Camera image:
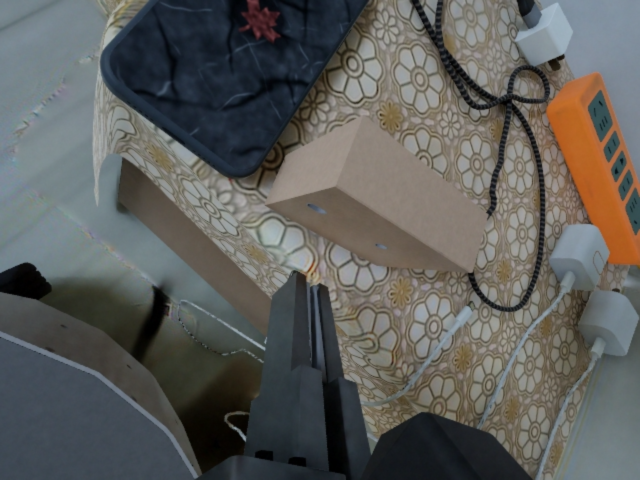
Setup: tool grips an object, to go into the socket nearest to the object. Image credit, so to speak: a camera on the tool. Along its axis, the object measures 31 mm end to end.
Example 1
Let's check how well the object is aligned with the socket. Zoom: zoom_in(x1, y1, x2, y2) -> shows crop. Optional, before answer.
zoom_in(260, 190, 370, 300)
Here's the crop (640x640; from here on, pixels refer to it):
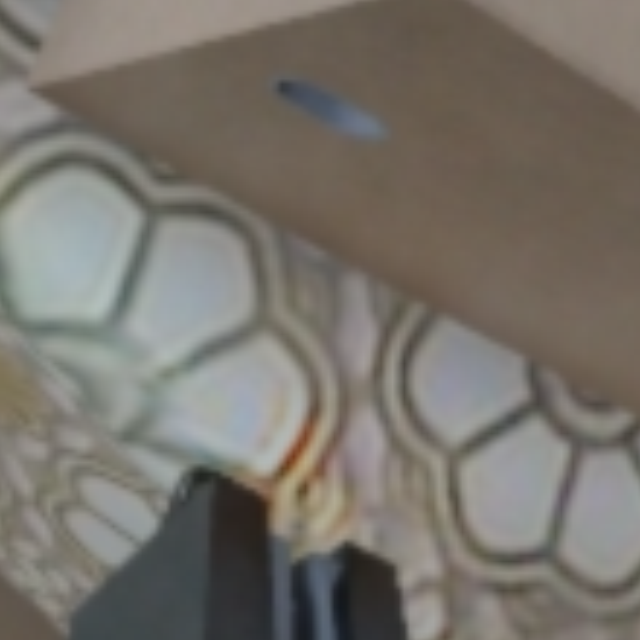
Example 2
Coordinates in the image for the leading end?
(229, 478)
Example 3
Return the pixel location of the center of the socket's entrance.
(328, 108)
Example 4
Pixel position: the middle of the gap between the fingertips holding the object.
(232, 600)
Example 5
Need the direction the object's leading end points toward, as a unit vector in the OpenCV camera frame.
[0.37, -0.90, 0.23]
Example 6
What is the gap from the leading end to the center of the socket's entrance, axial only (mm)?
28 mm
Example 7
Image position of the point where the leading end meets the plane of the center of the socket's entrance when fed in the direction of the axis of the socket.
(372, 118)
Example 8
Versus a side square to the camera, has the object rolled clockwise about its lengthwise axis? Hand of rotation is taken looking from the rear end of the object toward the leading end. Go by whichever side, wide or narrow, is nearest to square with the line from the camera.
Yes
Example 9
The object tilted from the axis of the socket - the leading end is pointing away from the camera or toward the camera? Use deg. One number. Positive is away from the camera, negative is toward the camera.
0
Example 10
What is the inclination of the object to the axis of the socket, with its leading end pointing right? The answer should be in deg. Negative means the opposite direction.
1
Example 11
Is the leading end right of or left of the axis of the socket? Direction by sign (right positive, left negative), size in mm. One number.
3
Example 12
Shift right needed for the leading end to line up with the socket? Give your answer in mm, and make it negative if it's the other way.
-3
